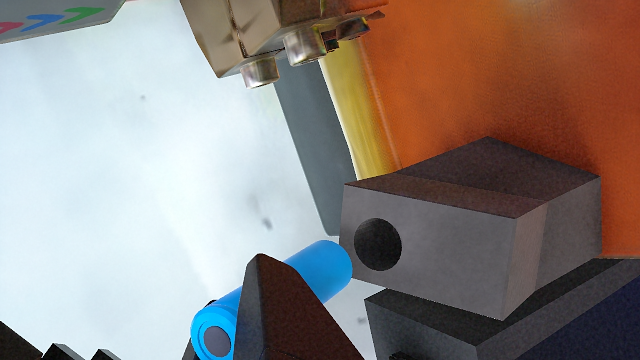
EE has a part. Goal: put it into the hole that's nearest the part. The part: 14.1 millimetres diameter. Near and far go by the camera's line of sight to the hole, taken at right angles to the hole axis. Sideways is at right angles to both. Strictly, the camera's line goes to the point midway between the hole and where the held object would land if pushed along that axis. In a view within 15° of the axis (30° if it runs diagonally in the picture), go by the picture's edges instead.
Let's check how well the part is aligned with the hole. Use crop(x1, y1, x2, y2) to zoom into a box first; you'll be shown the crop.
crop(280, 160, 440, 320)
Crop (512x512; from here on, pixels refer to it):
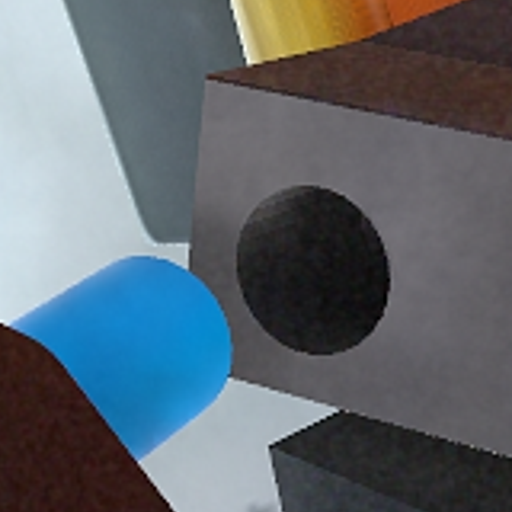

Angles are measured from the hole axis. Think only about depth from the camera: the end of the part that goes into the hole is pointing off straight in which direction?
Away from the camera

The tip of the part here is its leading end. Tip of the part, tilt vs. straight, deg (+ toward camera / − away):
-2°

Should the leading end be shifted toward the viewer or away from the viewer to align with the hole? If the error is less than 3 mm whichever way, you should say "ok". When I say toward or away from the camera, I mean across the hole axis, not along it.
ok
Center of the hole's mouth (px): x=311, y=270
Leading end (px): x=157, y=336
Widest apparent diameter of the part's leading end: 173 px
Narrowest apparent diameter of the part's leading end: 144 px
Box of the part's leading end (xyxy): [82, 252, 236, 418]
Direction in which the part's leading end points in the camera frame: [0.46, -0.20, 0.87]
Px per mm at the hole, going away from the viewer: 9.4
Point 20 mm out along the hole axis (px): x=201, y=315

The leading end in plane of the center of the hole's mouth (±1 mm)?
No
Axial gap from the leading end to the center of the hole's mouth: 26 mm
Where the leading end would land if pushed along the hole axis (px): x=305, y=274
